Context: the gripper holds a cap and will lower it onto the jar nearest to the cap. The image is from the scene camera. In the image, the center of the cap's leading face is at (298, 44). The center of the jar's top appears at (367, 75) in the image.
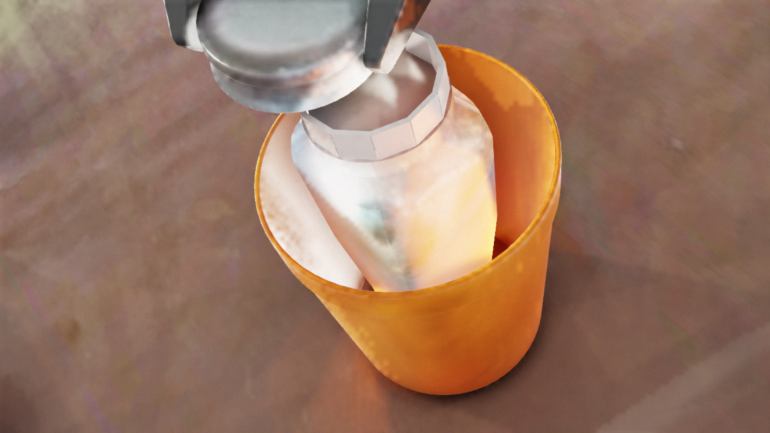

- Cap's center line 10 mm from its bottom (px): (288, 13)
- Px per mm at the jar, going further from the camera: 3.1
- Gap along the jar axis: 4.2 mm
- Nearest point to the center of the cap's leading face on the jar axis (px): (363, 62)

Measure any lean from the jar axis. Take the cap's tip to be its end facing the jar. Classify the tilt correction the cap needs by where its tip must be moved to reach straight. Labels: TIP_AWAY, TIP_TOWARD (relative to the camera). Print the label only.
TIP_TOWARD

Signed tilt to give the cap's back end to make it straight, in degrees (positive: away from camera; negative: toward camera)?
+1.6°

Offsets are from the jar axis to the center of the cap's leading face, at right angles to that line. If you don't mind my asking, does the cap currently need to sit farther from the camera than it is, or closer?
closer

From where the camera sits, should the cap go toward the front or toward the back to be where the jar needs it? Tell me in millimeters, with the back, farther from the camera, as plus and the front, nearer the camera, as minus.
-12.9 mm

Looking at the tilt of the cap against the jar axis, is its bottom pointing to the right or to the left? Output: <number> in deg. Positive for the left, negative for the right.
3.6

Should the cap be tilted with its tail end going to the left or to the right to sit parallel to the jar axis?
Left

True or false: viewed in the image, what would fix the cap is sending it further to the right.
True

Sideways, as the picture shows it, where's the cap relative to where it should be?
Too far left
